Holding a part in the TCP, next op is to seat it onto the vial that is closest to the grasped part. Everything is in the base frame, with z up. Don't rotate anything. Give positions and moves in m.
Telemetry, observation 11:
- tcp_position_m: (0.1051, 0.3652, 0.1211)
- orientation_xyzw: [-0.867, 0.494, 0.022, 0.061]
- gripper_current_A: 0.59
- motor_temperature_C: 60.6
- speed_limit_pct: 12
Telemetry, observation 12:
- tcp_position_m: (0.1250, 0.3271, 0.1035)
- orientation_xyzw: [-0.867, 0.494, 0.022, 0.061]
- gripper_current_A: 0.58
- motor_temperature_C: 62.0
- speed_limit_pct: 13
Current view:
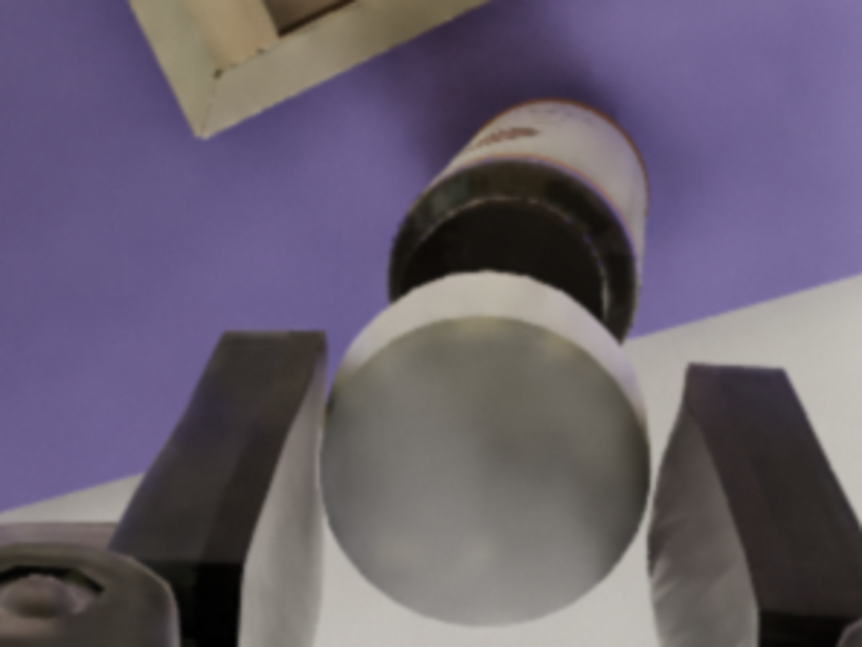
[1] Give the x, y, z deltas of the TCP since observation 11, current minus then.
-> (0.0199, -0.0381, -0.0176)
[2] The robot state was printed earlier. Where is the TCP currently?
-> (0.1250, 0.3271, 0.1035)
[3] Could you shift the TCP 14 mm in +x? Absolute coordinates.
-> (0.1390, 0.3271, 0.1035)
